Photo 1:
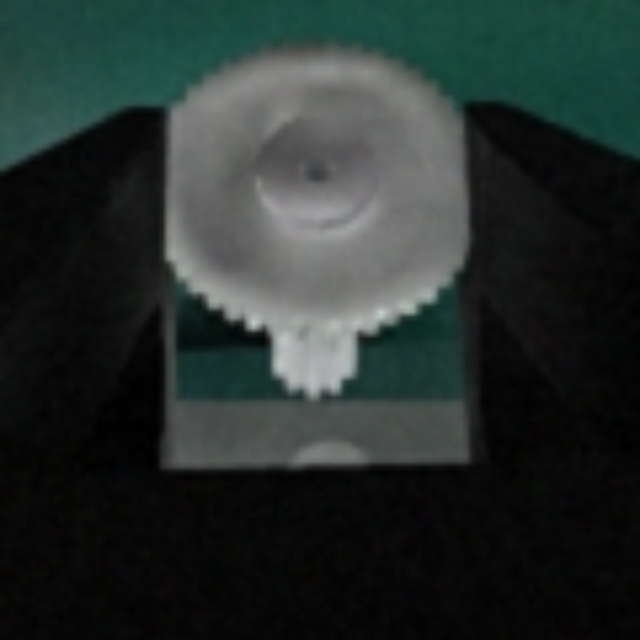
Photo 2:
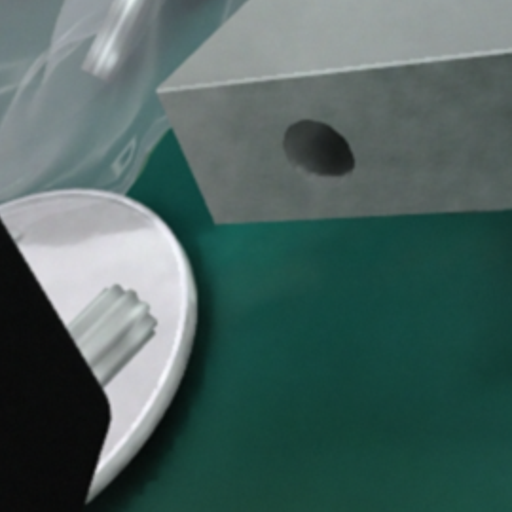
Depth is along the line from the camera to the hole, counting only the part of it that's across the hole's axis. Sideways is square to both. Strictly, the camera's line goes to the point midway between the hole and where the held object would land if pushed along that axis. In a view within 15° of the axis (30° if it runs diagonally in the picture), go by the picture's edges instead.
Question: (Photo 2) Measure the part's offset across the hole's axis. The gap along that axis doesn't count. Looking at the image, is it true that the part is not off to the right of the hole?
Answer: Yes
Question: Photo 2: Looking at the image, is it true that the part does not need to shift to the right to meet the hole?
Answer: No
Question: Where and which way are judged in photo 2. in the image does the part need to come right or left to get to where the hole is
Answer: right
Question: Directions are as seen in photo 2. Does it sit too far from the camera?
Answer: No.
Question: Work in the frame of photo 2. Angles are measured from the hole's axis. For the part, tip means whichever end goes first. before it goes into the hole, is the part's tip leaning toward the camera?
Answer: yes
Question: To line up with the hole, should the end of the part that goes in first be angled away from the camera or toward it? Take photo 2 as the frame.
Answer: away
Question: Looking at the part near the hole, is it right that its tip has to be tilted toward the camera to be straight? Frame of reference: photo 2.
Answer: No
